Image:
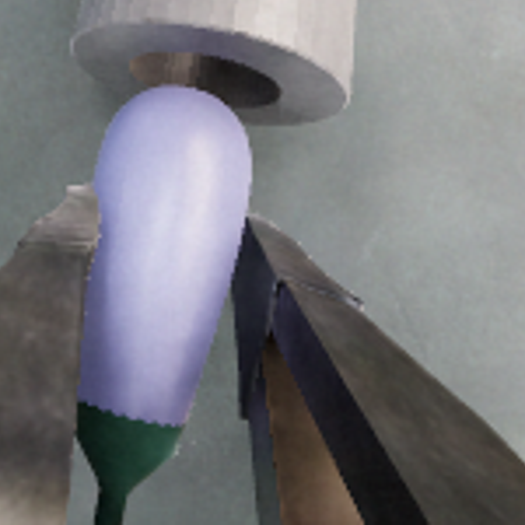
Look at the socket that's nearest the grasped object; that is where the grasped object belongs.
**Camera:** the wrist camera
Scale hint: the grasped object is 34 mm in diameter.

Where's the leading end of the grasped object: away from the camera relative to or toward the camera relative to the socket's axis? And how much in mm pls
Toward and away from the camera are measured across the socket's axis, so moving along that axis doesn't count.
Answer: Can't tell exactly from this view: somewhere between 1.0 mm toward and 10.0 mm away. I'd look again from closer, or from another side.
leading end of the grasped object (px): (187, 91)
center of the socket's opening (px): (204, 82)
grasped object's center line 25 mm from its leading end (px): (167, 201)
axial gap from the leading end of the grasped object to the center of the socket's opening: 2.3 mm
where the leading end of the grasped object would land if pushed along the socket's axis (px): (189, 82)
